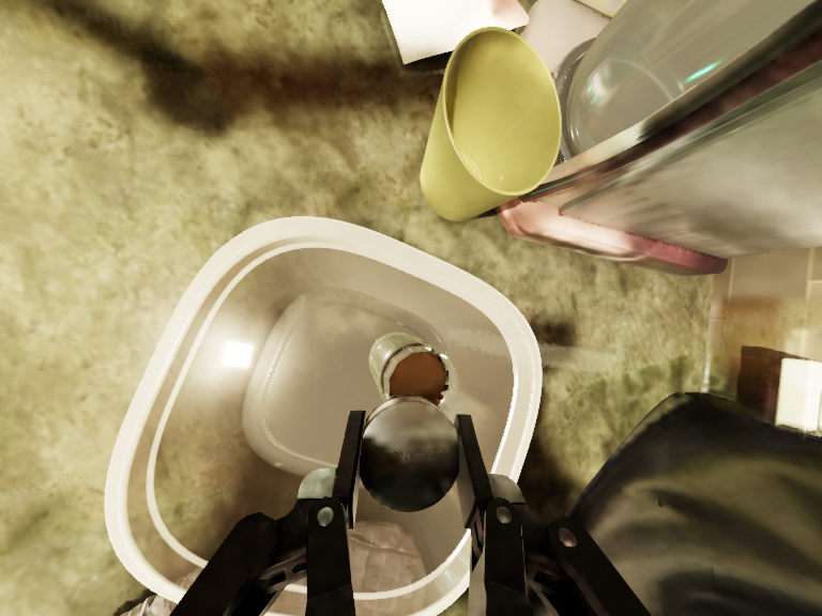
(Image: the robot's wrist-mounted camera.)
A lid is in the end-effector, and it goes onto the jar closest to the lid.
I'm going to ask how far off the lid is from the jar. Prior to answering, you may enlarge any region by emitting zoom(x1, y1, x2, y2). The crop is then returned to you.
zoom(280, 286, 610, 616)
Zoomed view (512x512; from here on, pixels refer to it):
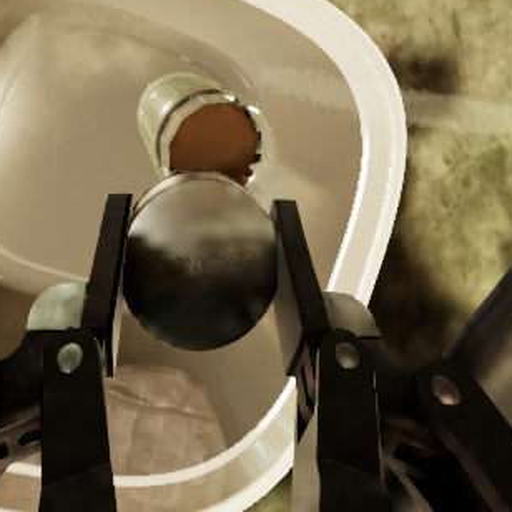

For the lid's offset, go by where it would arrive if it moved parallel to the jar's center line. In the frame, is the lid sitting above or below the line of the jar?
Below

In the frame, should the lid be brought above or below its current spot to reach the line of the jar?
Above

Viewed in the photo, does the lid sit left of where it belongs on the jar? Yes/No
Yes

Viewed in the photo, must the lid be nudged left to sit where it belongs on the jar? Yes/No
No

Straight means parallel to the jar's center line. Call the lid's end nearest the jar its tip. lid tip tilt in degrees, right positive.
8

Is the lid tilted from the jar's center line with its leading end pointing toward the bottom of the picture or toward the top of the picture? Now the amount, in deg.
down, 10°
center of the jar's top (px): [222, 155]
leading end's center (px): [197, 246]
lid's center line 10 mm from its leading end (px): [199, 257]
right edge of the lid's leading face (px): [271, 242]
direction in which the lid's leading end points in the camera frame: [-0.08, 0.17, 0.98]
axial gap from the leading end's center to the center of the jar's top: 7.6 mm
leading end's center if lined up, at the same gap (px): [228, 162]
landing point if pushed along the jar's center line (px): [192, 235]
